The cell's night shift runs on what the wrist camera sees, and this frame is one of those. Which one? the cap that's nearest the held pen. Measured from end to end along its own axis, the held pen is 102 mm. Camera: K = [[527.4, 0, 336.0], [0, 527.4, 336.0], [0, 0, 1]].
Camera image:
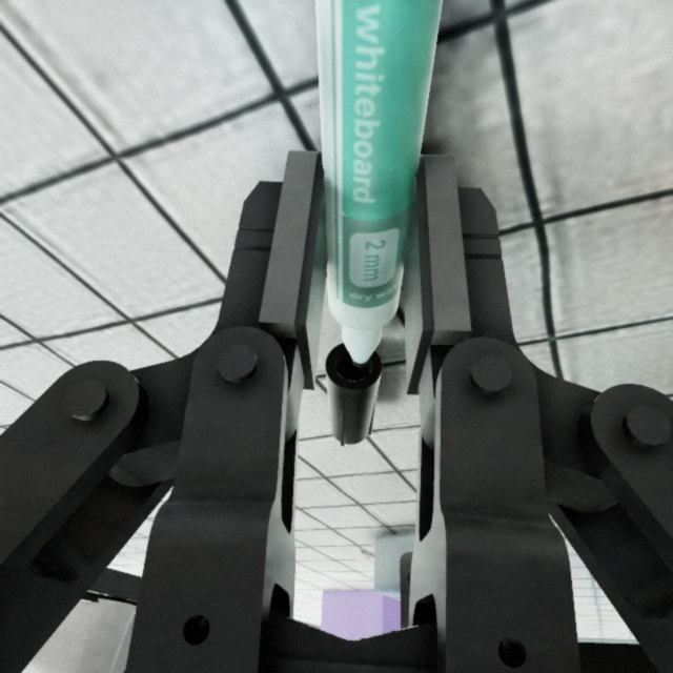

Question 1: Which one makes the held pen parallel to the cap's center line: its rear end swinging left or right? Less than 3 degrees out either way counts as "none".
none
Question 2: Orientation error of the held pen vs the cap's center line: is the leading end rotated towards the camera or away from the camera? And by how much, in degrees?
Away, 0.9 degrees
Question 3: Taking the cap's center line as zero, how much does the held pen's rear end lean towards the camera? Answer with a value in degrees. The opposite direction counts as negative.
0.9
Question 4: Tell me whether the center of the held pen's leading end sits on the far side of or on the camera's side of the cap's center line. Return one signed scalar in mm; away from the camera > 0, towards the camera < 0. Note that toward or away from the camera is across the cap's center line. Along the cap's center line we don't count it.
0
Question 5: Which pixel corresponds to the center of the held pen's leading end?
[360, 361]
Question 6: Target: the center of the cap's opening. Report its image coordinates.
[353, 364]
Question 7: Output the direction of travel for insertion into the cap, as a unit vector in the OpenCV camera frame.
[0.00, 0.55, 0.83]
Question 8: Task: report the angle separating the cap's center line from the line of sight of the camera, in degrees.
30.7 degrees
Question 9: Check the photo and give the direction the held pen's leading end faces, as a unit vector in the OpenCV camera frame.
[0.01, 0.54, 0.84]
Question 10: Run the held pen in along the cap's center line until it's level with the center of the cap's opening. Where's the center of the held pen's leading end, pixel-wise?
[359, 365]
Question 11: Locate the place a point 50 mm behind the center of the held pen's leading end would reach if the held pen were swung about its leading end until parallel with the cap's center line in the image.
[370, 229]
